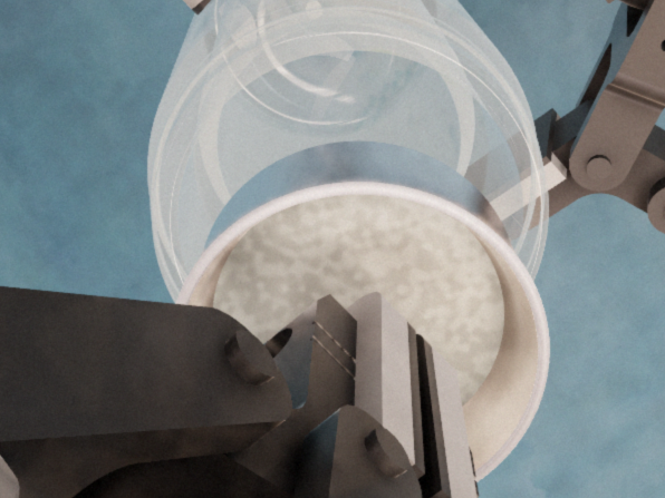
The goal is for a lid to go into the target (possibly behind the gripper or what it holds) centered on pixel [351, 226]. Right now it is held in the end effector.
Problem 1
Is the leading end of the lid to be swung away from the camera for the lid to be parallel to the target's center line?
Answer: Yes
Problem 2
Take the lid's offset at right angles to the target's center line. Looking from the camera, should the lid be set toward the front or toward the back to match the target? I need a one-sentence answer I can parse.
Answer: It should be set toward the front.
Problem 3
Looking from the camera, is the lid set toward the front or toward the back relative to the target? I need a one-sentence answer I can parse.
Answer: It is set toward the back.
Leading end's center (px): x=358, y=293
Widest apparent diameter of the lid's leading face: 319 px
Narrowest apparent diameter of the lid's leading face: 287 px
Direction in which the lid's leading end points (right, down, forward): [-0.01, -0.45, 0.89]
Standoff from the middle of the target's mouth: 10 mm
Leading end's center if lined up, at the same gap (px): x=355, y=249
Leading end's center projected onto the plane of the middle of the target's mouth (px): x=354, y=268
